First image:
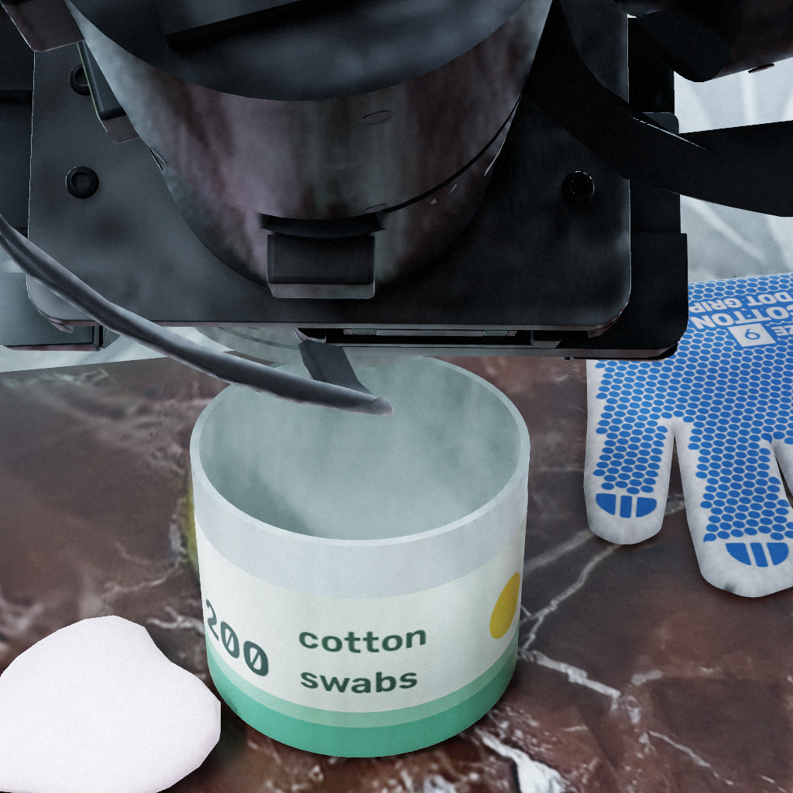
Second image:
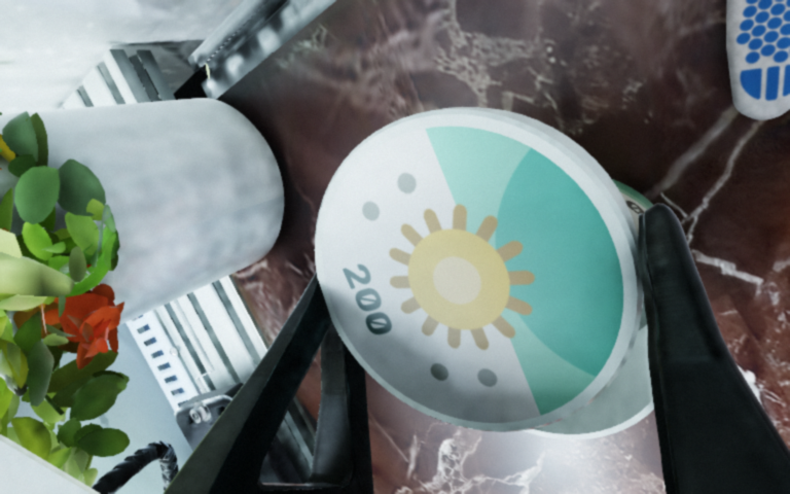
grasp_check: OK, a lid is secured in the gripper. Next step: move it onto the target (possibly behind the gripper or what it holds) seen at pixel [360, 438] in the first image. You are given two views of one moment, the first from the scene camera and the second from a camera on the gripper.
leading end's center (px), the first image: (341, 276)
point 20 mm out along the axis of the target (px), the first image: (359, 364)
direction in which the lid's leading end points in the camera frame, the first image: [-0.02, 0.83, 0.56]
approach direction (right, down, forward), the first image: [0.00, 0.83, 0.55]
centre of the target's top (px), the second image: (539, 332)
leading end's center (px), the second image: (472, 265)
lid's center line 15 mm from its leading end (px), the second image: (452, 285)
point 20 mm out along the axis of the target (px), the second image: (522, 364)
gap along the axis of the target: 24 mm
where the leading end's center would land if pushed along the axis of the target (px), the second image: (499, 238)
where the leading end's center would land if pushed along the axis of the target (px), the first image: (343, 363)

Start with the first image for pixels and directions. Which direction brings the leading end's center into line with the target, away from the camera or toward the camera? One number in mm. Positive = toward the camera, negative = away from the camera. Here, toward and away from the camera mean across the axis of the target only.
32

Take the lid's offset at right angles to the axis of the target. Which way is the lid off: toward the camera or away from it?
Away from the camera, 32 mm.

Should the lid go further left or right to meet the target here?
right

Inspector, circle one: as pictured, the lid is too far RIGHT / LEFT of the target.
Left

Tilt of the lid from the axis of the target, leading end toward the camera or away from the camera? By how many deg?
0°

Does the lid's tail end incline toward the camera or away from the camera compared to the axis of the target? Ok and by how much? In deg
0°

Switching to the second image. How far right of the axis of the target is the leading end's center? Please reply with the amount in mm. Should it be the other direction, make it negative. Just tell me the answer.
-15

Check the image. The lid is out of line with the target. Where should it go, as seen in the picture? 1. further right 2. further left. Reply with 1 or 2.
1
